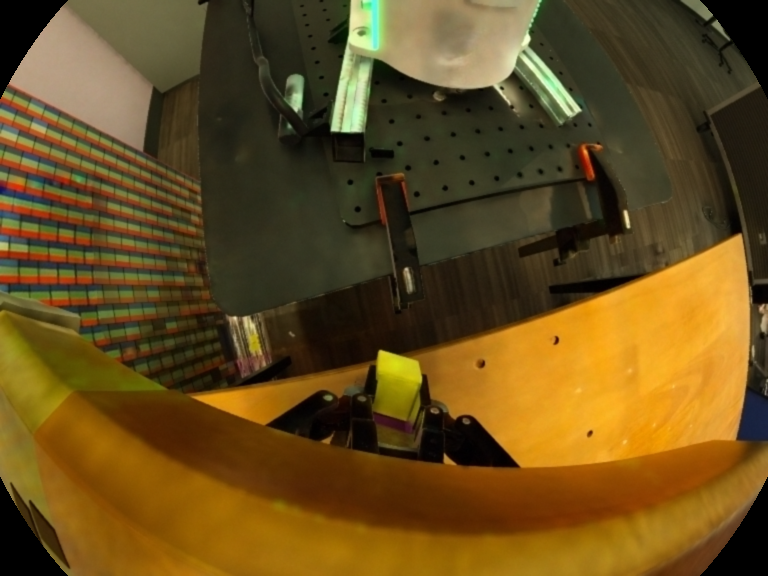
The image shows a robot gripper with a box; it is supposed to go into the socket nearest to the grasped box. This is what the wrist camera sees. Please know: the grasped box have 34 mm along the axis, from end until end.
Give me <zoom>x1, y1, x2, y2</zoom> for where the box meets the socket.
<zoom>330, 350, 450, 470</zoom>
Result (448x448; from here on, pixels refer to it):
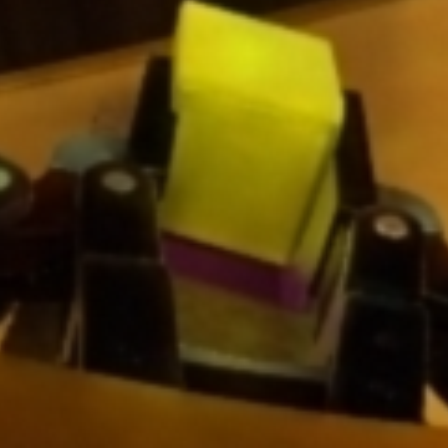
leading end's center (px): [218, 200]
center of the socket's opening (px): [227, 236]
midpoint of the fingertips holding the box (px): [244, 111]
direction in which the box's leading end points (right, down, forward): [-0.20, 0.92, 0.33]
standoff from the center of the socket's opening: 5 mm
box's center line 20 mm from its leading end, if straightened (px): [240, 121]
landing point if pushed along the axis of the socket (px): [213, 219]
